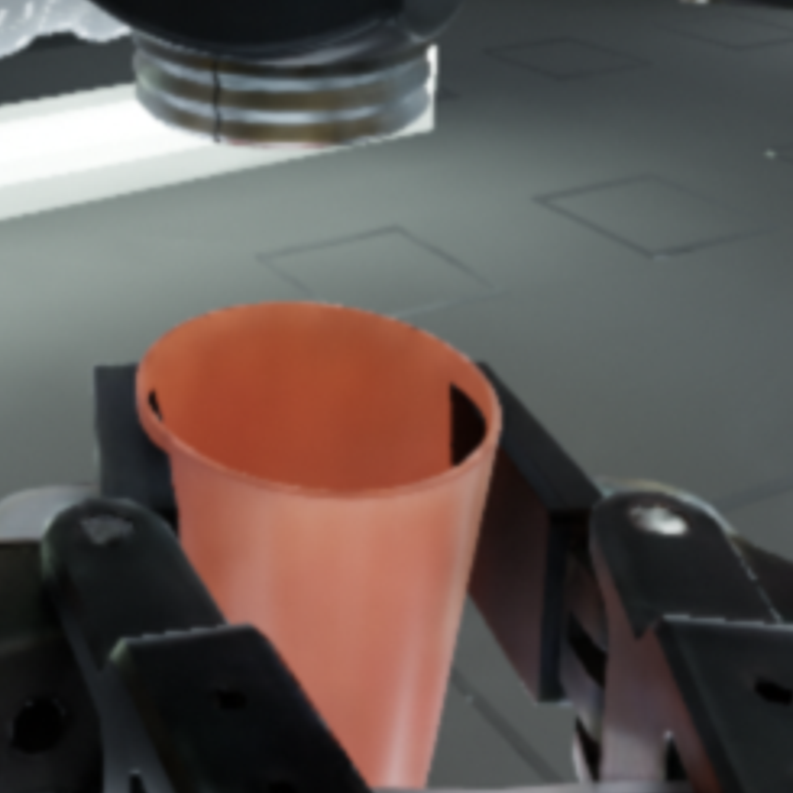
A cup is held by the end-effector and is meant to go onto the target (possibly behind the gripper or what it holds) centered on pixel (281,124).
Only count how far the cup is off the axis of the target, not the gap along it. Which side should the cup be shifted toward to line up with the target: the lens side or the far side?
the lens side
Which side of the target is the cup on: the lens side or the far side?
the far side
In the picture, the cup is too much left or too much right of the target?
Too much right
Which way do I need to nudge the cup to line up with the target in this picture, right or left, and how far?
Left, 4 mm
